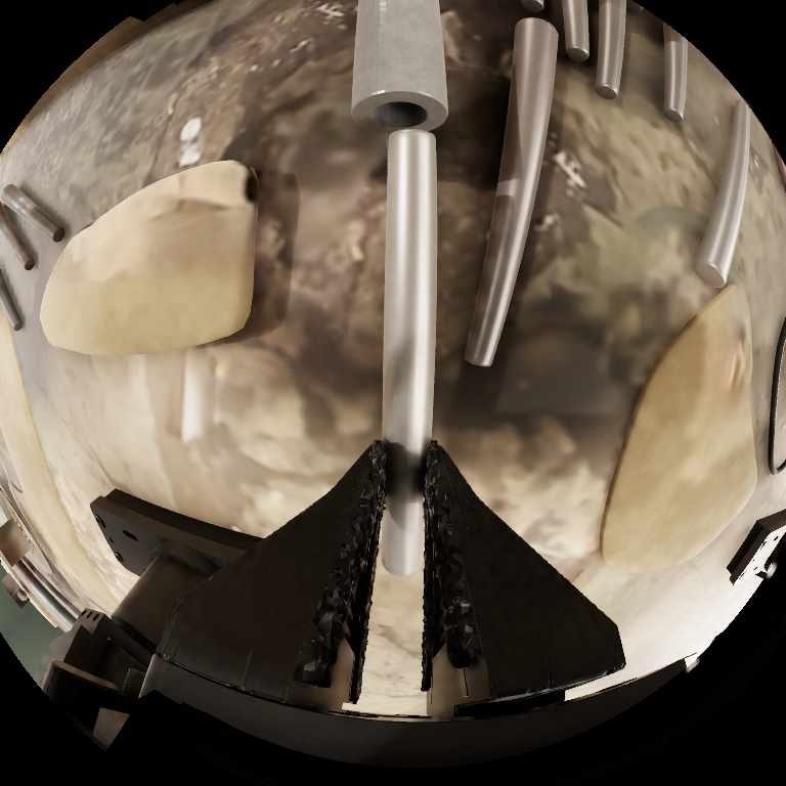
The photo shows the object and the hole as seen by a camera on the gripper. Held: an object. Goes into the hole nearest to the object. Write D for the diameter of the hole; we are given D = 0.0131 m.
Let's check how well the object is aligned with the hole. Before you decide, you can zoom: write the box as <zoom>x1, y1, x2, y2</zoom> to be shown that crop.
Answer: <zoom>260, 50, 560, 350</zoom>
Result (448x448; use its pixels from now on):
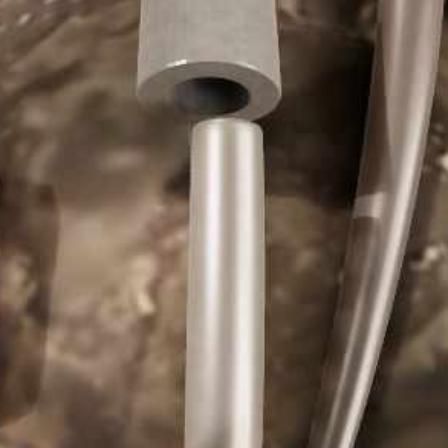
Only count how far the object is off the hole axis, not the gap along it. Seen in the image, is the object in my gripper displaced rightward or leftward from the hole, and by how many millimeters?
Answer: Rightward, 2.8 mm
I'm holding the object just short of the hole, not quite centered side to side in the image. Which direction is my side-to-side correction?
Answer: Leftward.
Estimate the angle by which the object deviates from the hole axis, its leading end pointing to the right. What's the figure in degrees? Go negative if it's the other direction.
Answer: 0
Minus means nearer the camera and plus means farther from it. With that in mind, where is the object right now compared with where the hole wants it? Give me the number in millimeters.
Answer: -2.1 mm
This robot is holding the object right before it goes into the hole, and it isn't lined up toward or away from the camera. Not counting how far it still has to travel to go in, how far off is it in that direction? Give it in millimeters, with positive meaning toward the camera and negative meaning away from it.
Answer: +2.1 mm
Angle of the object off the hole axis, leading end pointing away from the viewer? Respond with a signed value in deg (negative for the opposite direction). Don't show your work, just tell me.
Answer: -11
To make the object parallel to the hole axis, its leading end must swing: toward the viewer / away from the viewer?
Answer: Away
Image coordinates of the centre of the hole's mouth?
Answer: [208, 97]
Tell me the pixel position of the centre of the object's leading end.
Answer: [227, 125]
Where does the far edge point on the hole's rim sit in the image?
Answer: [209, 115]
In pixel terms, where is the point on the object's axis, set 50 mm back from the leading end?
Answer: [223, 429]
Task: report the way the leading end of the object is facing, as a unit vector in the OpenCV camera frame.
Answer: [0.00, -0.87, -0.50]
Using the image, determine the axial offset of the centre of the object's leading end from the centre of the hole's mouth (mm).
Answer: 6.8 mm
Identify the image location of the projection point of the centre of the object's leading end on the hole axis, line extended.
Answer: [208, 131]
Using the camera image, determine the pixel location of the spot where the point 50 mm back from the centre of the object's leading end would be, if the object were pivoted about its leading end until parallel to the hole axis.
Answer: [227, 445]
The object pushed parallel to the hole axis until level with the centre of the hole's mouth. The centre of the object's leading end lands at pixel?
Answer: [226, 91]
